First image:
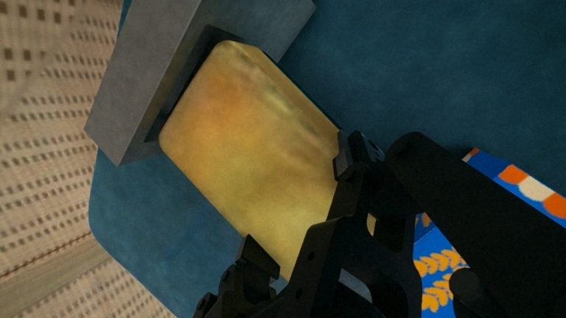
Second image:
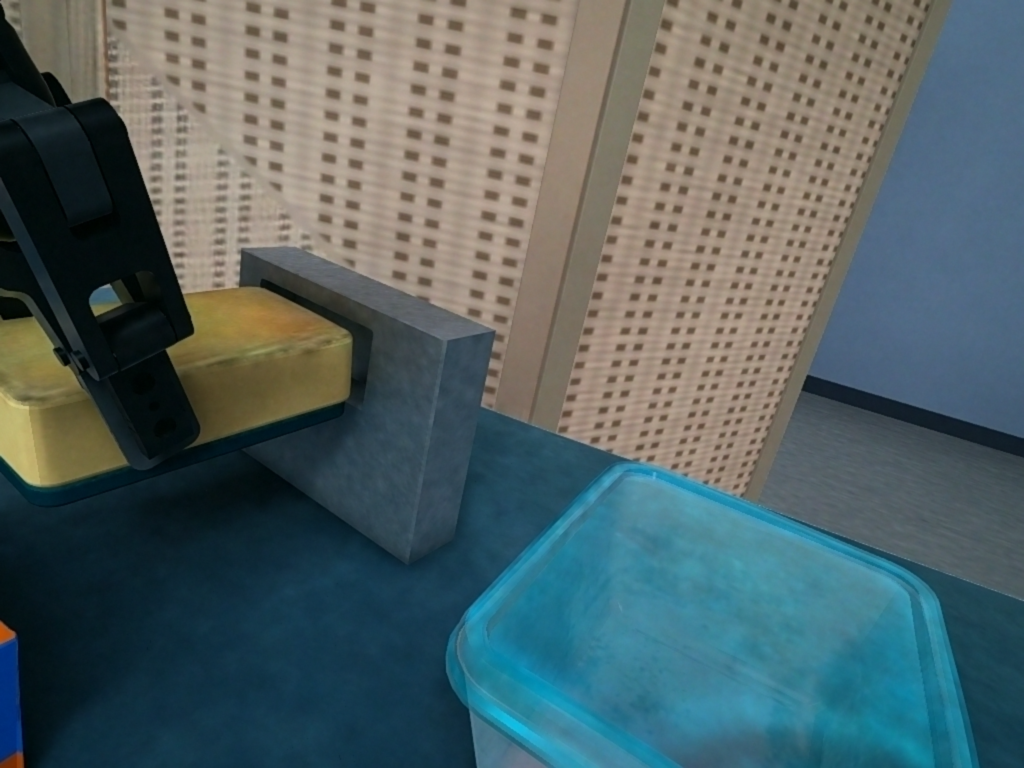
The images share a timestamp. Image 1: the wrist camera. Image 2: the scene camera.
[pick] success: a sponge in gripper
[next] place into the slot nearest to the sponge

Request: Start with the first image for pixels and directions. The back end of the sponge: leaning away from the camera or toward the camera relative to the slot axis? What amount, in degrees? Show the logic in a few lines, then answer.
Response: If it were straight, the sponge would be seen about 61° from end-on
It's seen about 66° from end-on
Its back end leans 66 - 61 = 5° away from the camera, so its leading end points toward the camera
=> away, 5°

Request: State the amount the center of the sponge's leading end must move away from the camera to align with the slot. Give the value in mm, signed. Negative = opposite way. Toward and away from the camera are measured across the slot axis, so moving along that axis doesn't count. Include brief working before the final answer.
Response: The first image: leading end at [203, 91], slot at [195, 91]
The second image: leading end at [306, 345], slot at [309, 341]
Let g be the gap along the axis, d the offset away from the first image's camera, and s the offset to the right in the first image
s ≈ 3.0 mm
In the first image it looks 2.9 mm out along the axis: 0.87 g + 0.5 d - 0.01 s = 2.9
In the second image it looks 1.2 mm across the axis (down is positive): 0.59 d + 0.8 s = 1.2
Solving: g = 4.5 mm, d = -2.0 mm
=> 2.0

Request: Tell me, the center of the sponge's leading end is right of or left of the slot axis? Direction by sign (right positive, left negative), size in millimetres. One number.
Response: 3.0

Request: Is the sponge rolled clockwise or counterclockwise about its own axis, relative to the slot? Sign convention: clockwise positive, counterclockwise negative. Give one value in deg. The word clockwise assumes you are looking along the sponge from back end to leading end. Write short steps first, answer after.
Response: Across its leading end, its midline runs from [176, 131] to [235, 42]
Matched to the slot, that would run from [176, 131] to [236, 43]
So it's rolled about 1° counterclockwise
=> -1

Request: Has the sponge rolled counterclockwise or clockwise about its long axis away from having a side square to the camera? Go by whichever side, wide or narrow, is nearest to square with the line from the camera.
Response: counterclockwise
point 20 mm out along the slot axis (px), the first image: [220, 116]
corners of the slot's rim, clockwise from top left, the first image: [206, 23], [247, 39], [187, 134], [142, 143]
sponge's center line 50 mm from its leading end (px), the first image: [268, 159]
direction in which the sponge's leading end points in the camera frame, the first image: [-0.69, -0.72, 0.04]
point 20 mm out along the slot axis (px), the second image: [268, 348]
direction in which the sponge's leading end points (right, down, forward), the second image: [0.63, -0.22, 0.75]
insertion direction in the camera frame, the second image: [0.58, -0.18, 0.80]
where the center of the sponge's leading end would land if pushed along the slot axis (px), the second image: [314, 343]
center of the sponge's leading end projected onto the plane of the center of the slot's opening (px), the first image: [197, 86]

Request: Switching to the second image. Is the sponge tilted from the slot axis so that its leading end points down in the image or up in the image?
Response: up

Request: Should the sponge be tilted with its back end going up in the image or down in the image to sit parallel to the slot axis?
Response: up
